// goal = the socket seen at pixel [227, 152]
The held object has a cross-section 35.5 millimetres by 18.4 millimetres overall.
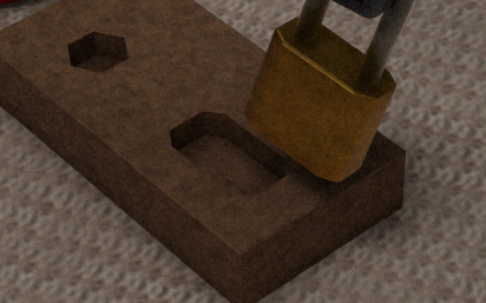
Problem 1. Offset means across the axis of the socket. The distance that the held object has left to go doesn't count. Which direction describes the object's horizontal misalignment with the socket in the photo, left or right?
Right

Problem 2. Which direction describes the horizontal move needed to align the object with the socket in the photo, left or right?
Left

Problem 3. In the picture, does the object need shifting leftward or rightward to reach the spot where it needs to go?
It needs shifting leftward.

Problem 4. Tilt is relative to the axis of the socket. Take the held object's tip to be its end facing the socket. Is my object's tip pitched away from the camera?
No.

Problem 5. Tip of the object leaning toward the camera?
Yes

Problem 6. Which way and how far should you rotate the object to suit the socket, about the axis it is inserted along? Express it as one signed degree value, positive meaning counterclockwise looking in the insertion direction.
-11°

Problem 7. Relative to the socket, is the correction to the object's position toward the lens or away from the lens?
Away from the lens

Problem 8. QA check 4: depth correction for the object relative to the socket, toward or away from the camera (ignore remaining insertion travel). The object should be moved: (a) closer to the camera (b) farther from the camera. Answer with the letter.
b

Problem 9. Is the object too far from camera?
No

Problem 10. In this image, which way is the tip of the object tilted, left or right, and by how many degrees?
Left, 17 degrees

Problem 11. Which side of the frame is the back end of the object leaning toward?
Right
